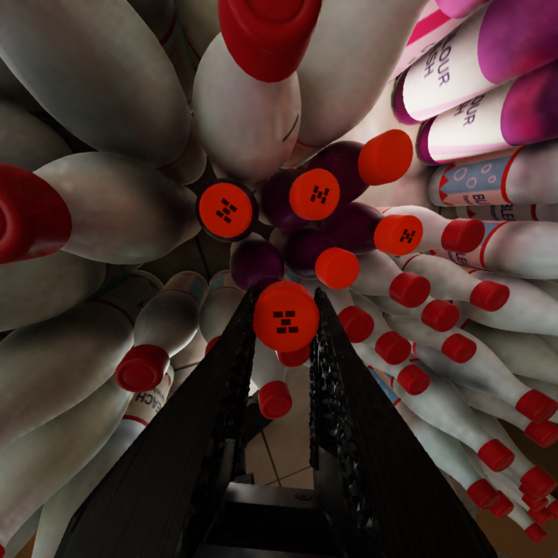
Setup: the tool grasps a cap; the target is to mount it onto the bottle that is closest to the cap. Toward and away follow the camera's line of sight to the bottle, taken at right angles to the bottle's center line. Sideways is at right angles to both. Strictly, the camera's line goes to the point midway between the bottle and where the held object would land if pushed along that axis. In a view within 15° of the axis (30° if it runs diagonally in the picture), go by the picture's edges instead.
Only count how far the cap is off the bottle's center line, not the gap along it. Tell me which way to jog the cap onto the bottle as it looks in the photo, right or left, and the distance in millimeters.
Left, 3.6 millimeters

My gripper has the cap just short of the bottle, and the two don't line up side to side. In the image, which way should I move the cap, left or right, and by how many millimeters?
Left, 3.6 mm

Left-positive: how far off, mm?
-3.6 mm

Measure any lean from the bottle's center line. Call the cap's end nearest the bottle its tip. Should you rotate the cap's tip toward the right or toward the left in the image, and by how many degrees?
Toward the left, 9°

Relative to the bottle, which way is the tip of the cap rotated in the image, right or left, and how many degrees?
Right, 9 degrees

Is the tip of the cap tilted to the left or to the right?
The tip is tilted to the right.

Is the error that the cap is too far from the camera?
No

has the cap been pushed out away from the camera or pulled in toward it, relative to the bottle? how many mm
pulled in toward the camera, 3.9 mm

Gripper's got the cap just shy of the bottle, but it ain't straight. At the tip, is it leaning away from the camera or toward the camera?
Away

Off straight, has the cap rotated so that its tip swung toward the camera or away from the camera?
Away from the camera
